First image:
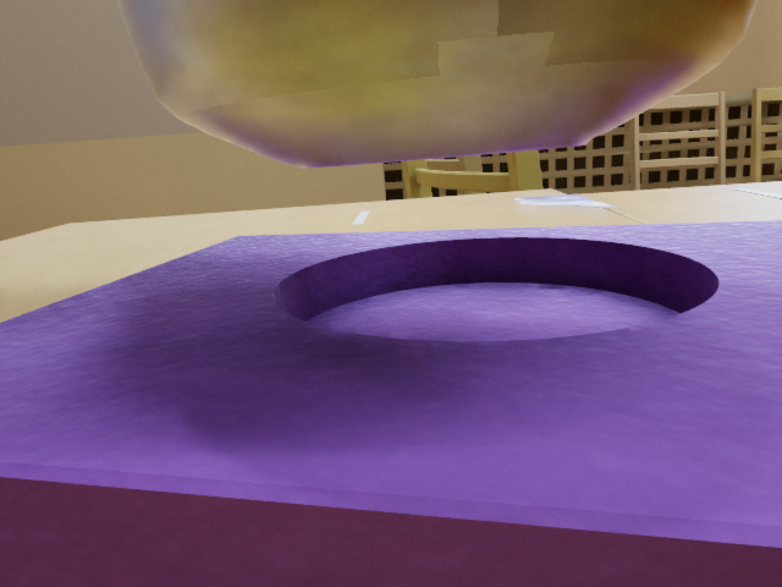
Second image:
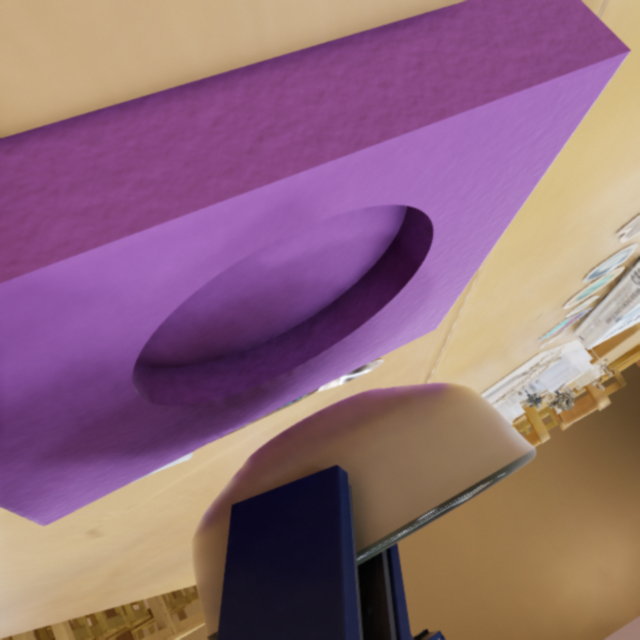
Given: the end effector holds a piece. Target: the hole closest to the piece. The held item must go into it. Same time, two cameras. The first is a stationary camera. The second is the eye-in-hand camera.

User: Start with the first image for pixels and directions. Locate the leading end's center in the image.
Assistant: [440, 156]
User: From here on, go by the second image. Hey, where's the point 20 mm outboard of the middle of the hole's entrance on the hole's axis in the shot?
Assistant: [331, 381]
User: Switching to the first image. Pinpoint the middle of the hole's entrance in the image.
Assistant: [483, 273]
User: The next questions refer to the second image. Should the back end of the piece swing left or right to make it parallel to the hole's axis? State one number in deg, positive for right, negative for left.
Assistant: 1
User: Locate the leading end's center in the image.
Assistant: [316, 430]
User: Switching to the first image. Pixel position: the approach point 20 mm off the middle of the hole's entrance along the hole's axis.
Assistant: [480, 174]
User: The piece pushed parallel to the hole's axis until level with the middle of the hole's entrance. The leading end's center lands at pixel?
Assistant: [447, 303]
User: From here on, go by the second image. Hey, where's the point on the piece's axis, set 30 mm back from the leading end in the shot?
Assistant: [370, 531]
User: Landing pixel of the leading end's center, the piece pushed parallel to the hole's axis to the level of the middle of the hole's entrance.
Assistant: [274, 356]
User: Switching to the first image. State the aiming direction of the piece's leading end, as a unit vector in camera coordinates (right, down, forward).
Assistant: [0.09, 0.96, 0.25]
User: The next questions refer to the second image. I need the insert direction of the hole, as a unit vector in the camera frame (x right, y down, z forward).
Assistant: [-0.49, -0.81, 0.33]
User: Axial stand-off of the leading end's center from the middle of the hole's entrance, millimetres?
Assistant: 24.9 mm
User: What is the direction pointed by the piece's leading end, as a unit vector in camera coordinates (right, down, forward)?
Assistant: [-0.47, -0.82, 0.33]
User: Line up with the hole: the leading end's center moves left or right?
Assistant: right
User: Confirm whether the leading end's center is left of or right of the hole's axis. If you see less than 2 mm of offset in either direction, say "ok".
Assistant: left
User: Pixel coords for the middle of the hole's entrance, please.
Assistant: [292, 317]
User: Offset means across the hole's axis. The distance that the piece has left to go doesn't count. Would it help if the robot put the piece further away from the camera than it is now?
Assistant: No
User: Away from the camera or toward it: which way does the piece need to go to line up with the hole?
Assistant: toward
